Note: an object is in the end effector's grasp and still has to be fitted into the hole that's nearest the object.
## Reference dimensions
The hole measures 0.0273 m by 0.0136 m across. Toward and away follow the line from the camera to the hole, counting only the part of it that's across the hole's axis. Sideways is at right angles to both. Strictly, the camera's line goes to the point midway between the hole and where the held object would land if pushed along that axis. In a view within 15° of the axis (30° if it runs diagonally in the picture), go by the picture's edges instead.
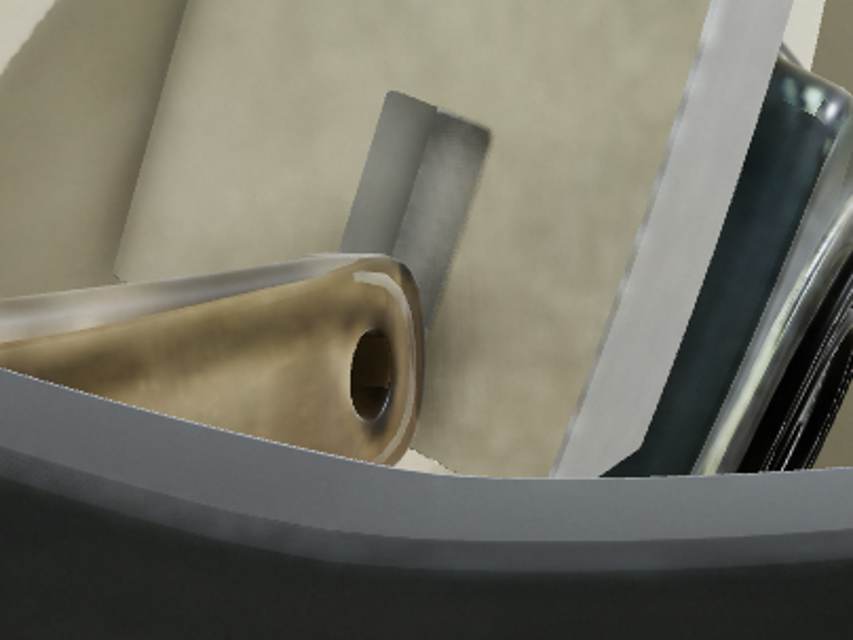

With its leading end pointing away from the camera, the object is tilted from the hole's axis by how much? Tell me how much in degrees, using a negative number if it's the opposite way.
6

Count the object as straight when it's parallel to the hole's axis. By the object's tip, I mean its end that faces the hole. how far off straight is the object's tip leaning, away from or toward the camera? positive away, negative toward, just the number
+6°

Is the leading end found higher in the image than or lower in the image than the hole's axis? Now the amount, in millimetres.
12.6 mm lower

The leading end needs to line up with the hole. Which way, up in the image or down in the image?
up

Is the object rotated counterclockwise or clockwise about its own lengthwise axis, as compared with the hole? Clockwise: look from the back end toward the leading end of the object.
counterclockwise
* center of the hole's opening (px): (402, 228)
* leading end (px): (392, 352)
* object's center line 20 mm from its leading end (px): (294, 380)
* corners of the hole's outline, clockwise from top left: (388, 87), (494, 129), (416, 367), (317, 316)
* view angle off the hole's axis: 31°
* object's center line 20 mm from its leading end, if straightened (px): (274, 385)
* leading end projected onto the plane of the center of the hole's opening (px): (421, 343)
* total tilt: 6°
